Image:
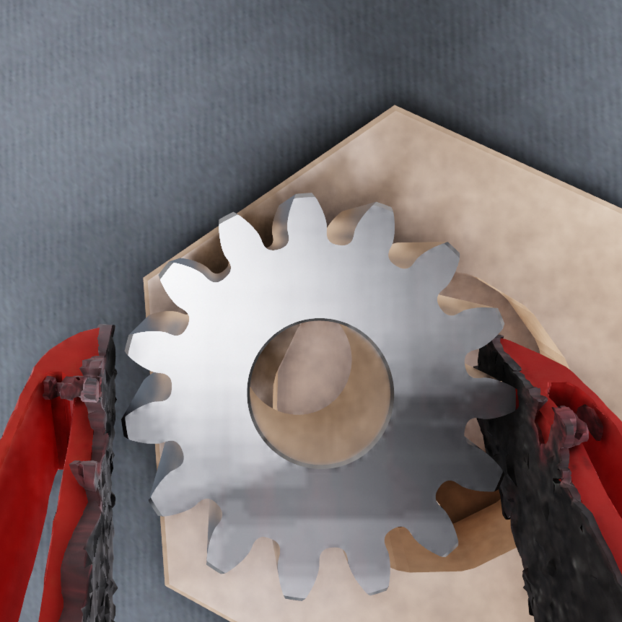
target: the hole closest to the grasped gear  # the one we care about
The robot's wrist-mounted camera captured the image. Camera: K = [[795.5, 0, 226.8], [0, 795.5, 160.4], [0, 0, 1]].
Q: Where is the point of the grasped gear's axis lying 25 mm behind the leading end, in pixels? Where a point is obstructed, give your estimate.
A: [319, 391]
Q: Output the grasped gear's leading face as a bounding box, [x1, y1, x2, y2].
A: [144, 204, 449, 516]
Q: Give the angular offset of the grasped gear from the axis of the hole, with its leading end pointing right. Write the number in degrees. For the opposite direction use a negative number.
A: -7
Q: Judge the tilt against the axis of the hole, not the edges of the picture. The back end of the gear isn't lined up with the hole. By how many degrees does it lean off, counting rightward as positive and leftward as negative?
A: +7°
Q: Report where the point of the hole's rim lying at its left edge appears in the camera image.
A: [270, 414]
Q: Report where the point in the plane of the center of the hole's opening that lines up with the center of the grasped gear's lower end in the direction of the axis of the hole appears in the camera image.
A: [297, 350]
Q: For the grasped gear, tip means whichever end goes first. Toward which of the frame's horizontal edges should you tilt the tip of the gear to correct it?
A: Toward the top edge
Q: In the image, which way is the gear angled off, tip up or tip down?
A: Tip down
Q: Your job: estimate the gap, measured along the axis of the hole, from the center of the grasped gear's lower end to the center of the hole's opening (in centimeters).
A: 0.6 cm
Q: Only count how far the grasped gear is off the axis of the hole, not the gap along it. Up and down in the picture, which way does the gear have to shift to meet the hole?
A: Down
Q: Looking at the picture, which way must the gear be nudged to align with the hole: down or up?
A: Down
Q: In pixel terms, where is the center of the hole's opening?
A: [422, 419]
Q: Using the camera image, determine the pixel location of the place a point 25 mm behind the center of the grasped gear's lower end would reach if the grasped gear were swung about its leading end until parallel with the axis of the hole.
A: [291, 406]
